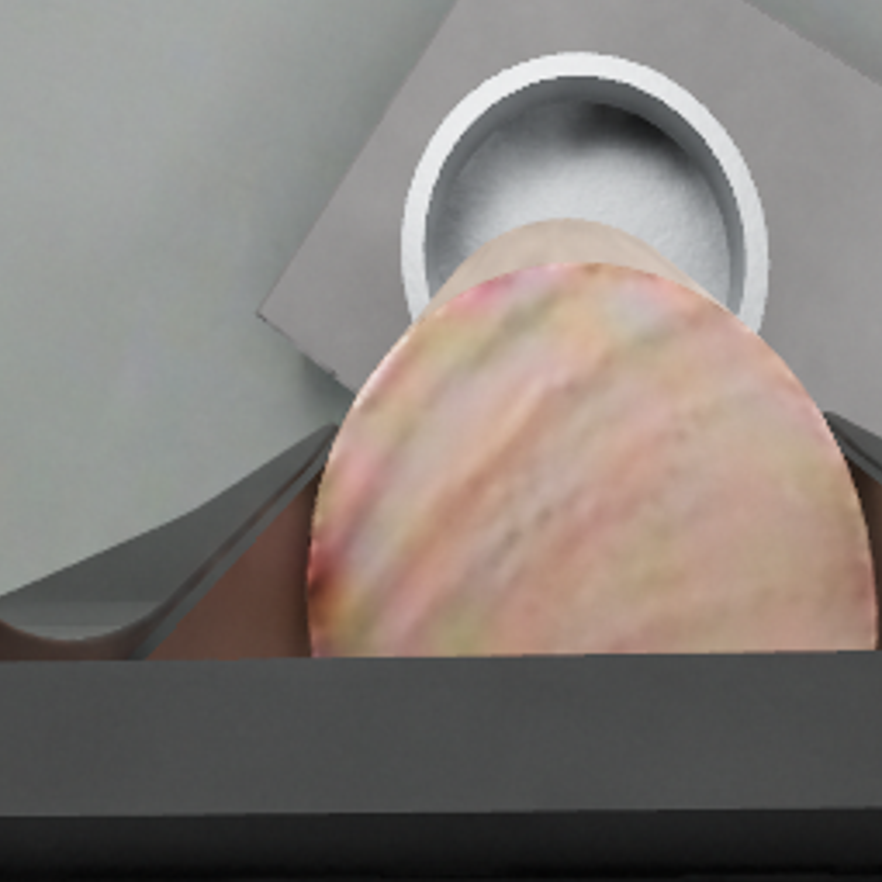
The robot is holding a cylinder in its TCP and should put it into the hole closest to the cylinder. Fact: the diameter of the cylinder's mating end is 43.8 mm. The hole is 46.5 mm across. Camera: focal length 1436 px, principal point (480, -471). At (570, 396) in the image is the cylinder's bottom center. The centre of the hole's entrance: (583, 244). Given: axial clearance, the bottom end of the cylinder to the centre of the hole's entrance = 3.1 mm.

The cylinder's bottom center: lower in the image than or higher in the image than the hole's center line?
Lower

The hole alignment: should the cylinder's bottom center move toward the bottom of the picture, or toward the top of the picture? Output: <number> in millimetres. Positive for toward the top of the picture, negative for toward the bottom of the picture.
18.6

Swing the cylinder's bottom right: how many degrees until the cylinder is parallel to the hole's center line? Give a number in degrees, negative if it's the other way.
1

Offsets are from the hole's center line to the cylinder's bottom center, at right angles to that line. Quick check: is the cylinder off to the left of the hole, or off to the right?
It's off to the left.

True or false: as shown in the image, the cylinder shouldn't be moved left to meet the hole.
True

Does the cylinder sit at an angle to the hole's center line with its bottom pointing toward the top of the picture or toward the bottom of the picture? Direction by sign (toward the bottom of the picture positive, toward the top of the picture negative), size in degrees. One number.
-6

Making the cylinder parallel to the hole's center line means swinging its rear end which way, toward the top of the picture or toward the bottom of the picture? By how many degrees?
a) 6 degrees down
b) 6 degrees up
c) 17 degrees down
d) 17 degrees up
b

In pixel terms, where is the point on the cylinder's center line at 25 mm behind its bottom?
(573, 427)

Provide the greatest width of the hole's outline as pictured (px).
360

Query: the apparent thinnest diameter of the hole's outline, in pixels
321

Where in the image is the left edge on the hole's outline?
(422, 245)

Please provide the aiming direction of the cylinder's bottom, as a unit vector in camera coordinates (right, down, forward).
[0.04, 0.40, 0.92]

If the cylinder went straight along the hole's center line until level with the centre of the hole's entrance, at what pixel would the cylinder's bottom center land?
(570, 395)

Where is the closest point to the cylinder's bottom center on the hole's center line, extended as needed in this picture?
(583, 243)
